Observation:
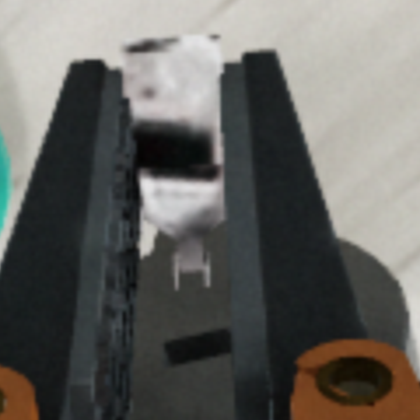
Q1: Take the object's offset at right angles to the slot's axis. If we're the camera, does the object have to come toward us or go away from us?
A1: toward us

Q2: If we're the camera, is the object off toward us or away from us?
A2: away from us

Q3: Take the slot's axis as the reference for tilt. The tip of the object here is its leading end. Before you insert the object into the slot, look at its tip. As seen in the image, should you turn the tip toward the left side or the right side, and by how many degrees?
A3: The right side, 10.3 degrees
